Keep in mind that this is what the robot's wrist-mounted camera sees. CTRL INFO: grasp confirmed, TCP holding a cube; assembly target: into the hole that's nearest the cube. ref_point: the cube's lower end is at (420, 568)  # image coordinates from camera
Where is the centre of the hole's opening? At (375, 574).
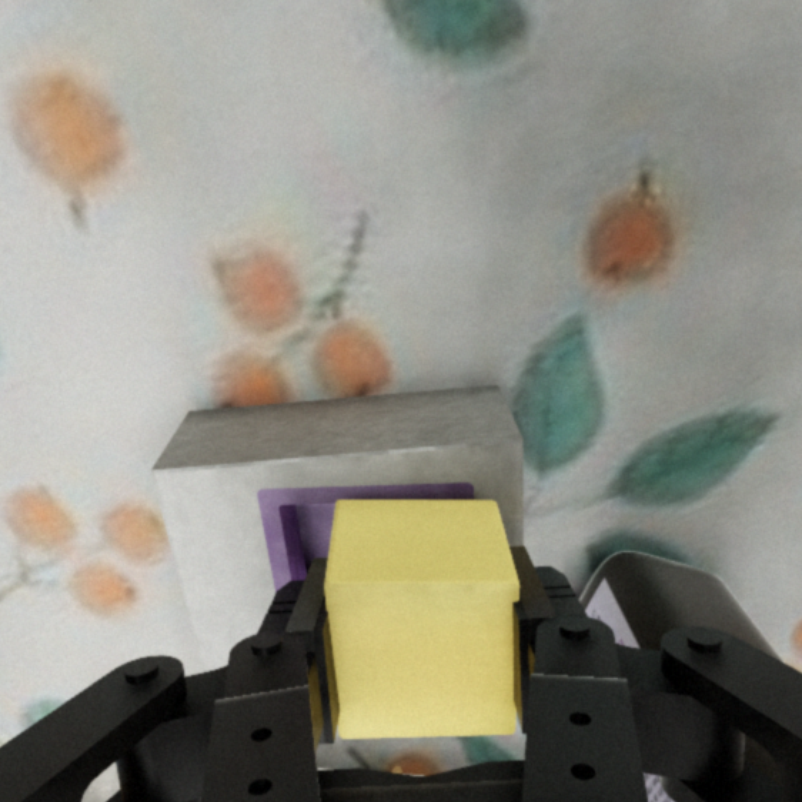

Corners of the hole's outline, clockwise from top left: (278, 506), (455, 491), (463, 636), (303, 650)
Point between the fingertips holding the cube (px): (421, 604)
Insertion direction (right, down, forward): [-0.03, -0.42, 0.91]
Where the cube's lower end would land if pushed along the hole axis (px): (419, 560)
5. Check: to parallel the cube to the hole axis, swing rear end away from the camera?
Yes
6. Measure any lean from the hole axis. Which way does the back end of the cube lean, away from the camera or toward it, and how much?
Toward the camera, 4.3 degrees.
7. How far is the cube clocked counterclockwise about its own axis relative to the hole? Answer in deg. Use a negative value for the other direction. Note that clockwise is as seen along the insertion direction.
-1.1
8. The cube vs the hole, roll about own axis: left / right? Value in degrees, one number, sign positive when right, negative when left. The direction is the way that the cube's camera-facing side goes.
1.1
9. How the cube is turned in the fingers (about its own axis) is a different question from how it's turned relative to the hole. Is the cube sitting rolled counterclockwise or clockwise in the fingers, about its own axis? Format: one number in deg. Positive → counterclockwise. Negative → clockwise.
-0.5
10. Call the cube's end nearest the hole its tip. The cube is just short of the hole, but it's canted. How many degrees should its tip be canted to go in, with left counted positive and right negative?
+2.0°
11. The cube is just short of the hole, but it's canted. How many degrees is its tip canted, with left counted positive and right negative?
-2.0°
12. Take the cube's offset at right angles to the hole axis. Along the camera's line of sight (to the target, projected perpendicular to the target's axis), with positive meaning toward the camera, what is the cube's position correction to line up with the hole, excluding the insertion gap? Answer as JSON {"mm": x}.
{"mm": -3}
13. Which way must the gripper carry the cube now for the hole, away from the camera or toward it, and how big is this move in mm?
Away from the camera, 3 mm.
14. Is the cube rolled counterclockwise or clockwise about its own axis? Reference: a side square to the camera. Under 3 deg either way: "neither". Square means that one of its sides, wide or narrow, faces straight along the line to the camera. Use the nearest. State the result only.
neither
